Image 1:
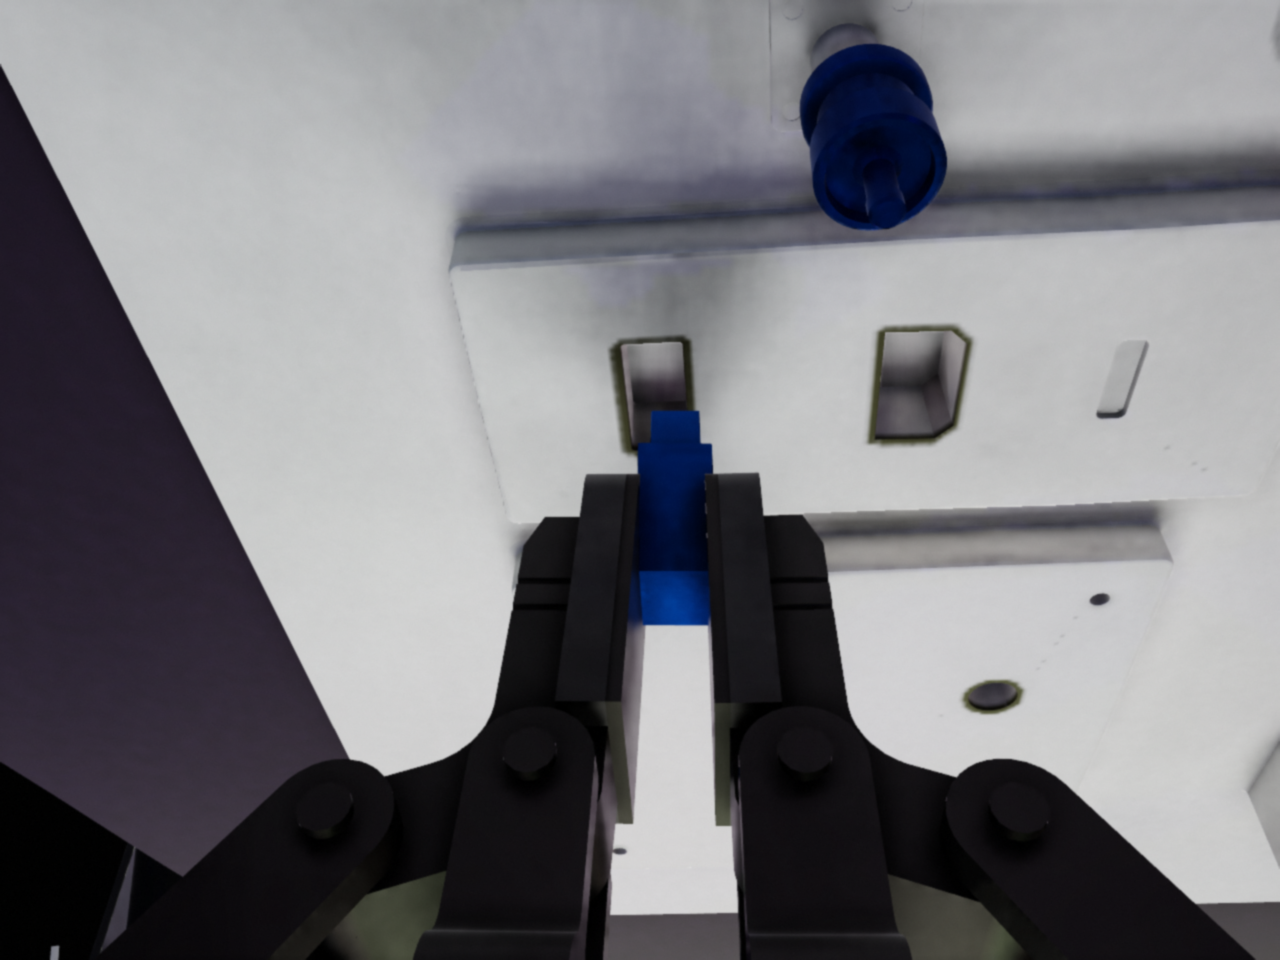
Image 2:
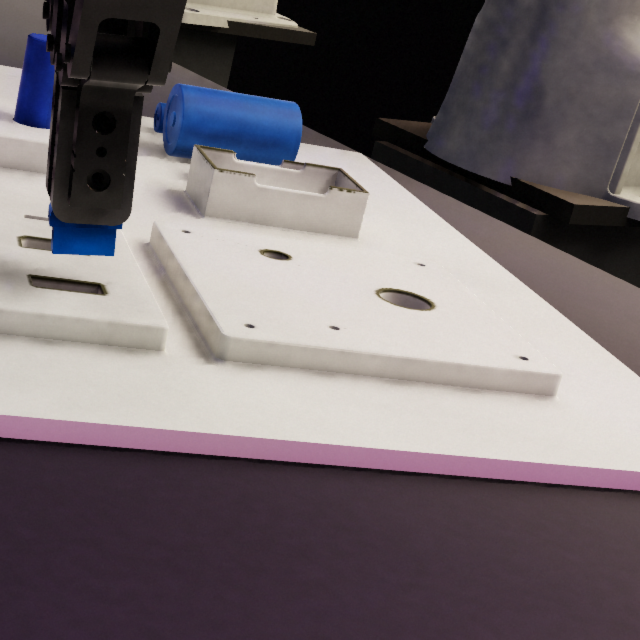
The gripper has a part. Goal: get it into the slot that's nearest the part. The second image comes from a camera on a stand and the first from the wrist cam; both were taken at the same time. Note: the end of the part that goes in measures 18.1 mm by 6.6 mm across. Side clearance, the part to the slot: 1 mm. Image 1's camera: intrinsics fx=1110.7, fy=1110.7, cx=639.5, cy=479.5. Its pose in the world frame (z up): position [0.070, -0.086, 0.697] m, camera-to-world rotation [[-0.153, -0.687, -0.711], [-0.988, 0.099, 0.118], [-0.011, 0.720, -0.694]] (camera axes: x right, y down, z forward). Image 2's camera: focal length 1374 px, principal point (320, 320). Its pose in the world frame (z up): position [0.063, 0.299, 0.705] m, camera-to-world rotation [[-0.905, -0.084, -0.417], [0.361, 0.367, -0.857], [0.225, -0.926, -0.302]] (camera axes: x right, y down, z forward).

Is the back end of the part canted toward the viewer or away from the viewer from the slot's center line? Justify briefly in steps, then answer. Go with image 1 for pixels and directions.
If it were straight, the part would be seen about 45° from end-on
It's seen about 40° from end-on
Its back end leans 45 - 40 = 5° toward the viewer, so its leading end points away from the viewer
So: Toward
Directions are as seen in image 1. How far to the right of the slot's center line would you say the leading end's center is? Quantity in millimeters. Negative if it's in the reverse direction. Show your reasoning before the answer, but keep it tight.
Leading end at (677, 461), slot at (656, 399)
Gap along the axis ≈ 9.7 mm
Pushed straight in, it lands at (677, 414)
Its miss has a component of 20.9 px to the right
Scale that way ≈ 6.97 px/mm
Offset = 20.9 / 6.97 = 3.0 mm
So: 3.0
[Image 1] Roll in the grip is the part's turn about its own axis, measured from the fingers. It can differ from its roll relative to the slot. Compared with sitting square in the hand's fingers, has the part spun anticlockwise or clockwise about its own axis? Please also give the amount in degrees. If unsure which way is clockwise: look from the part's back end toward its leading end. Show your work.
Across its leading end, its midline runs from (654, 462) to (701, 460)
Square in the fingers, that would run from (654, 462) to (701, 461)
So it's rolled about 1° anticlockwise
So: Anticlockwise, 1 degree
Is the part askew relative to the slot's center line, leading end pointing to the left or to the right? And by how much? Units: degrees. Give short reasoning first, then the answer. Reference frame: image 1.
Leading end at (677, 461)
20 mm back along its center line: (678, 564)
If it were straight, that would be at (680, 574)
The difference has a component of 1.7 px to the left
At about 7.99 px/mm, that's 1.7 / 7.99 = 0.2 mm
Its back end leans asin(0.2 / 20) = 1° that way, so its leading end points to the right
So: Right, 1 degree
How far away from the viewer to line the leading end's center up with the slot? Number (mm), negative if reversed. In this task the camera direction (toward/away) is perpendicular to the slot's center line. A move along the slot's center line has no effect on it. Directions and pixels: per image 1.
-2.9
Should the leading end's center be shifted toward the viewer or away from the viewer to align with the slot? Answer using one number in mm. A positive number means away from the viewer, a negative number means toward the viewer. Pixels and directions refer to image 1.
-2.9
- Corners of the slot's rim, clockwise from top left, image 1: (619, 345), (682, 341), (689, 448), (632, 451)
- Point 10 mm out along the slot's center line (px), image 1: (656, 448)
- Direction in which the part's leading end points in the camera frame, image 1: [0.02, -0.65, 0.76]
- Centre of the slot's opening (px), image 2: (67, 284)
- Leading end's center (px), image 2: (82, 251)
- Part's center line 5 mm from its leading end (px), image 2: (83, 235)
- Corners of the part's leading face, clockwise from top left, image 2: (49, 246), (111, 249), (114, 256), (52, 253)
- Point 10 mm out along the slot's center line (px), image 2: (73, 252)
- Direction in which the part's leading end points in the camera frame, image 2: [-0.14, 0.93, 0.34]
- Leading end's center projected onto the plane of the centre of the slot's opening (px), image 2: (76, 282)
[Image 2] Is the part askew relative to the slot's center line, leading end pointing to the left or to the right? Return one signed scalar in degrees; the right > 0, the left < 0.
5
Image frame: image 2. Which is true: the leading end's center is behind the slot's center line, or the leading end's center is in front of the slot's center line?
Behind
